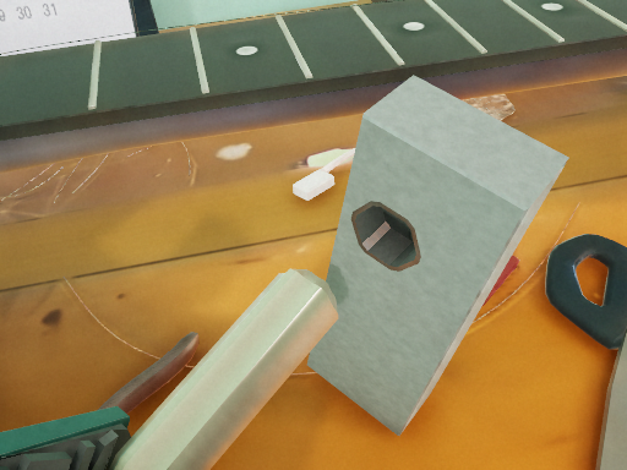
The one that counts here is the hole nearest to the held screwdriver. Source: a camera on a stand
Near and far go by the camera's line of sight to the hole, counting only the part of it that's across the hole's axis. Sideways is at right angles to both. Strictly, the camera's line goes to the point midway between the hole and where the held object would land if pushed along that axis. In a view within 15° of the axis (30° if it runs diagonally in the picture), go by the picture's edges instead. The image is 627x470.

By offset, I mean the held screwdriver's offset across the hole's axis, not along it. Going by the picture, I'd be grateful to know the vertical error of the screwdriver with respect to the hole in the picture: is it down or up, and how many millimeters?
Up, 3.1 mm
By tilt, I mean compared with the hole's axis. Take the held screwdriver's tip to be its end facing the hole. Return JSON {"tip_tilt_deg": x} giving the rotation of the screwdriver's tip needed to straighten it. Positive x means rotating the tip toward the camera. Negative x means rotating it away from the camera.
{"tip_tilt_deg": -9}
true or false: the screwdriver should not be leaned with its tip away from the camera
false
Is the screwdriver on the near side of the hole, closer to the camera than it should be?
Yes
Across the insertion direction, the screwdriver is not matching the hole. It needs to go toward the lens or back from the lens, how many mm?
Back from the lens, 3.5 mm.
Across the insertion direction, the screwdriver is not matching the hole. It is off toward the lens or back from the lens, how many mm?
Toward the lens, 3.5 mm.
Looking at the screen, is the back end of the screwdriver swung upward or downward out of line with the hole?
downward
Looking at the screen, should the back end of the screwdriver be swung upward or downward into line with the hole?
upward
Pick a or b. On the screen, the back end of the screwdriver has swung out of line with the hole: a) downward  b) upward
a
